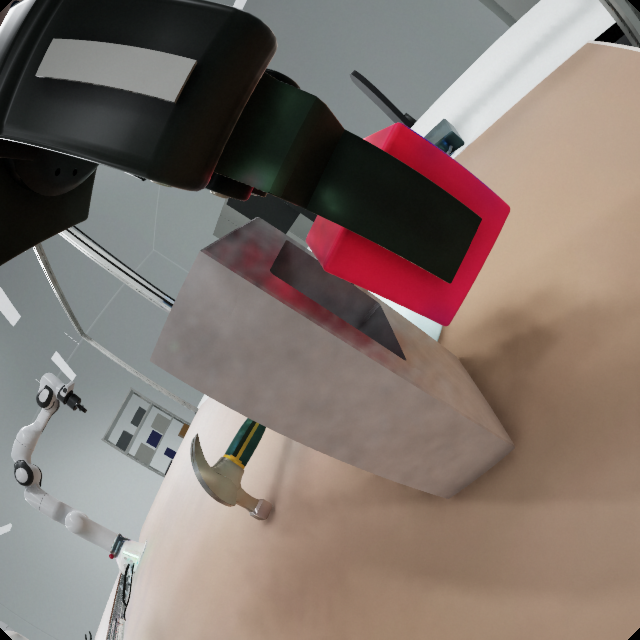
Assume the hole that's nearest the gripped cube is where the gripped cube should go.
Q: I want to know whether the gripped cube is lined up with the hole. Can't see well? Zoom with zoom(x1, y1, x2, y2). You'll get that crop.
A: zoom(220, 130, 550, 460)
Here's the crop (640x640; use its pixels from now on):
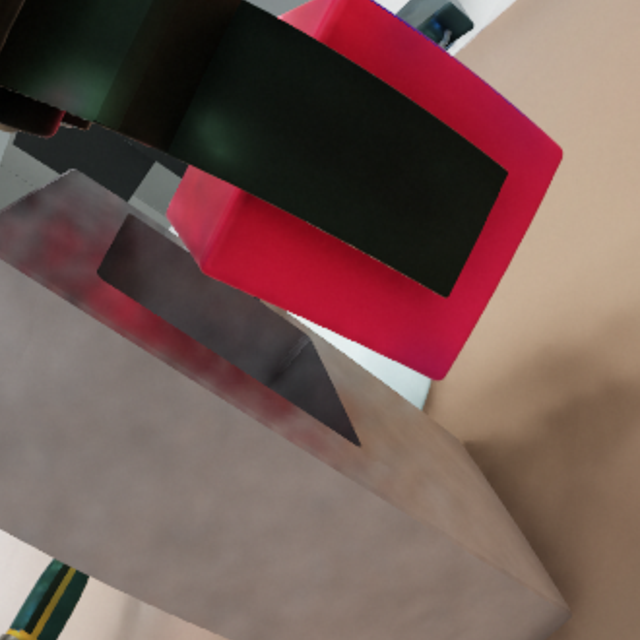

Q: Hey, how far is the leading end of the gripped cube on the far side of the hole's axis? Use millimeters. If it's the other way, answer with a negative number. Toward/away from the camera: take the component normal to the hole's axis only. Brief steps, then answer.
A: Leading end at [290, 291], hole at [230, 313]
Gap along the axis ≈ 10.5 mm
Pushed straight in, it lands at [258, 331]
Its miss has a component of 2.9 px farther from the camera
Scale that way ≈ 1.17 px/mm
Offset = 2.9 / 1.17 = 2.5 mm
Answer: 2.5

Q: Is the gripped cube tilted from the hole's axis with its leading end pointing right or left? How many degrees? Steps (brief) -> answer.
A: Leading end at [290, 291]
30 mm back along its center line: [361, 157]
If it were straight, that would be at [384, 172]
The difference has a component of 27.9 px left
At about 5.22 px/mm, that's 27.9 / 5.22 = 5.3 mm
Its tail end leans asin(5.3 / 30) = 10° that way, so its leading end points right
Answer: right, 10°

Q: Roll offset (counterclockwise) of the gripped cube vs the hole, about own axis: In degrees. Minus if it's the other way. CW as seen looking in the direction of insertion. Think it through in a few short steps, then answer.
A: Across its leading end, its midline runs from [176, 239] to [386, 338]
Matched to the hole, that would run from [175, 236] to [392, 343]
So it's rolled about 7° counterclockwise
Answer: 7

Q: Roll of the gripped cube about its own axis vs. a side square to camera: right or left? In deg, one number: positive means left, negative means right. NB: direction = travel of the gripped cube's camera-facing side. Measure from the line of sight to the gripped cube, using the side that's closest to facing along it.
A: -24

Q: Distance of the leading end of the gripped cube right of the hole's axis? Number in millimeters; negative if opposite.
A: 6.7

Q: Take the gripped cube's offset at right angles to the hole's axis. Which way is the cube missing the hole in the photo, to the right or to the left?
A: It's missing it to the right.

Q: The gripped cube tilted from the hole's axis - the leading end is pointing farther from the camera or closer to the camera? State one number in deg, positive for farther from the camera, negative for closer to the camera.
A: -2

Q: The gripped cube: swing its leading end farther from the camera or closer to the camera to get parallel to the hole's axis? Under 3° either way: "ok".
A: ok

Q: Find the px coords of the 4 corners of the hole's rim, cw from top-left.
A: [128, 212], [309, 336], [363, 450], [94, 274]

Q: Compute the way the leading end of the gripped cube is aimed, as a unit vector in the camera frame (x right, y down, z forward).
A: [-0.43, 0.85, 0.31]

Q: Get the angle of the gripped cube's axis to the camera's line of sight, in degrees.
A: 83°

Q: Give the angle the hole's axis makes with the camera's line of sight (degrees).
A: 76°

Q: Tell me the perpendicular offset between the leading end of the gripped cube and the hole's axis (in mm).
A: 7.2 mm
